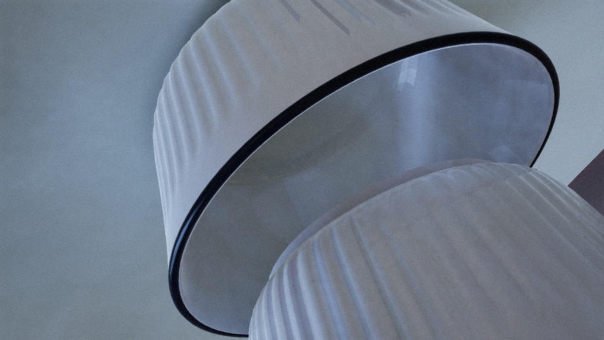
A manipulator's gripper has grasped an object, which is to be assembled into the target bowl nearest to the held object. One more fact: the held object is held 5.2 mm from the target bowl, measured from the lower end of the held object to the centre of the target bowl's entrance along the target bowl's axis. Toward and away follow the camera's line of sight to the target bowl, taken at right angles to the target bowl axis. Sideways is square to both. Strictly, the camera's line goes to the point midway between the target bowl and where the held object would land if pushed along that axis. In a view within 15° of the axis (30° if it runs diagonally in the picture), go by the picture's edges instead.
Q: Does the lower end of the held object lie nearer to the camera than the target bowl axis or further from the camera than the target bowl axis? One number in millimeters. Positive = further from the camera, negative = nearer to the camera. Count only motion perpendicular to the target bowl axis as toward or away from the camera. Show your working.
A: Leading end at (391, 243), target bowl at (377, 211)
Gap along the axis ≈ 5.2 mm
Pushed straight in, it lands at (381, 228)
Its miss has a component of 16.9 px further from the camera
Scale that way ≈ 1.63 px/mm
Offset = 16.9 / 1.63 = 10.4 mm
Final answer: 10.4
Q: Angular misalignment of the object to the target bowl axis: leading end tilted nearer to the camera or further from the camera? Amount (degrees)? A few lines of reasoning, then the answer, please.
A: If it were straight, the object would be seen about 67° from end-on
It's seen about 67° from end-on
Its rear end leans 67 - 67 = 0°
Final answer: 0°
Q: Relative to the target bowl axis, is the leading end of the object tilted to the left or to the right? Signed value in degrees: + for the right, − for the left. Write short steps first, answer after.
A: Leading end at (391, 243)
20 mm back along its center line: (425, 308)
If it were straight, that would be at (432, 304)
The difference has a component of 7.5 px to the left
At about 3.93 px/mm, that's 7.5 / 3.93 = 1.9 mm
Its rear end leans asin(1.9 / 20) = 5° that way, so its leading end points to the right
Final answer: 5
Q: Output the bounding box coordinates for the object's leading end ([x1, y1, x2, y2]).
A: [266, 156, 511, 313]
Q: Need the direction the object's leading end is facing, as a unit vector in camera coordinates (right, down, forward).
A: [-0.37, -0.77, 0.52]
